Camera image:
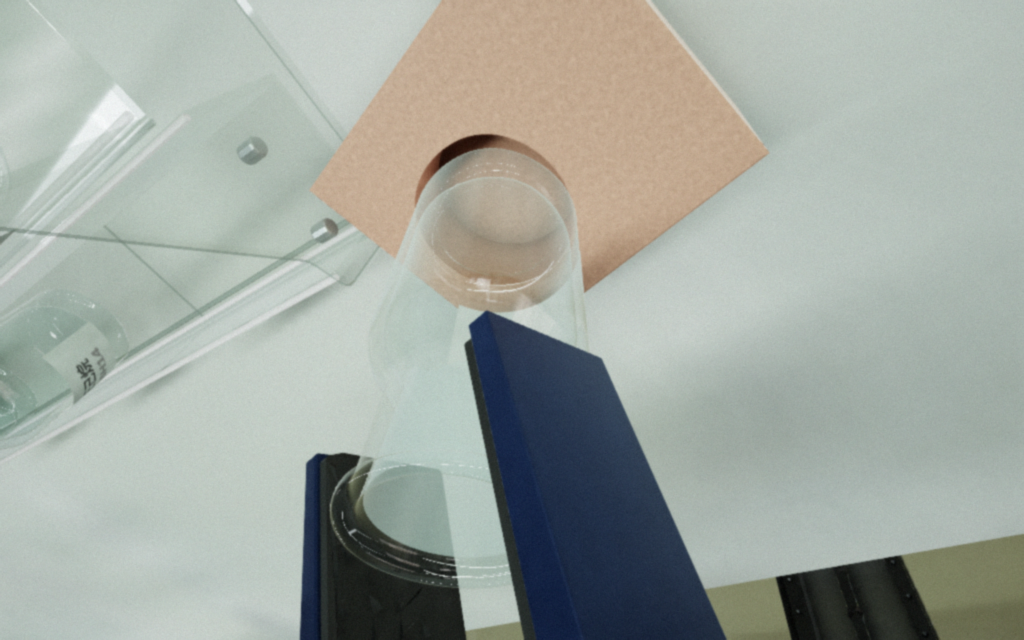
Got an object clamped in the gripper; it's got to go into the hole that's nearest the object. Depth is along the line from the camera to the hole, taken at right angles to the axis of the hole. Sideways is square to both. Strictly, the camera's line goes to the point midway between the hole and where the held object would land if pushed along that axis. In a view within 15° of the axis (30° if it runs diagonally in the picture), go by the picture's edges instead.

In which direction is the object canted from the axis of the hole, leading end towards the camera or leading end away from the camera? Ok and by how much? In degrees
Towards, 1 deg
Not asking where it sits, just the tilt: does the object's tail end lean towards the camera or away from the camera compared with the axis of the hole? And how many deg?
Away, 1 deg
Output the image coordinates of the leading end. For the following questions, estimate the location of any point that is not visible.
[496, 224]
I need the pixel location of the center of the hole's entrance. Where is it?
[492, 216]
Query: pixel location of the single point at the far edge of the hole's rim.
[469, 278]
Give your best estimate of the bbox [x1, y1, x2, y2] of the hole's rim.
[414, 134, 572, 284]
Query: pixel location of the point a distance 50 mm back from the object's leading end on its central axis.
[478, 348]
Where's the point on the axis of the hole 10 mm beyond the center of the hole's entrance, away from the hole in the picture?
[486, 232]
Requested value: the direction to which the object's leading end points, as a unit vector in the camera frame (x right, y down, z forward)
[0.05, -0.64, 0.77]
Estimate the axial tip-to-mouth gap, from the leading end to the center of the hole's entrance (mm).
4.4 mm
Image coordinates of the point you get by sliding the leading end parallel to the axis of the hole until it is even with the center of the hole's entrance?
[499, 217]
